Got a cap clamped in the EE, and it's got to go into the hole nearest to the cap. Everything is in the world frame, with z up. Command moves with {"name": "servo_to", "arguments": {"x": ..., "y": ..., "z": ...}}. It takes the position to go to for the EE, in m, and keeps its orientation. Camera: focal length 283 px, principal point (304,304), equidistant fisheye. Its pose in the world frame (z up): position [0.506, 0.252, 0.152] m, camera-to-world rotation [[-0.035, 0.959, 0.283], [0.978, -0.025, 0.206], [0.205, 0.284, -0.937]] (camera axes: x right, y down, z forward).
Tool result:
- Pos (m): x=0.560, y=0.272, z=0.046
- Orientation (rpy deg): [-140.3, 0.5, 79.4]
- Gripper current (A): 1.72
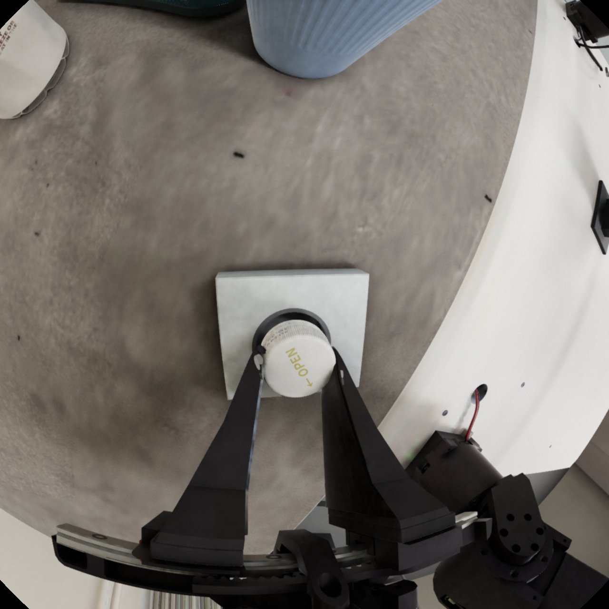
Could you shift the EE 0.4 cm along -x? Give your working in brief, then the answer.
Now at x=0.560, y=0.272, z=0.046
Move by x=-0.004, y=0.000, z=0.000
x: 0.560 - 0.004 = 0.556
y: 0.272 + 0.000 = 0.272
z: 0.046 + 0.000 = 0.046
So: {"name": "servo_to", "arguments": {"x": 0.556, "y": 0.272, "z": 0.046}}
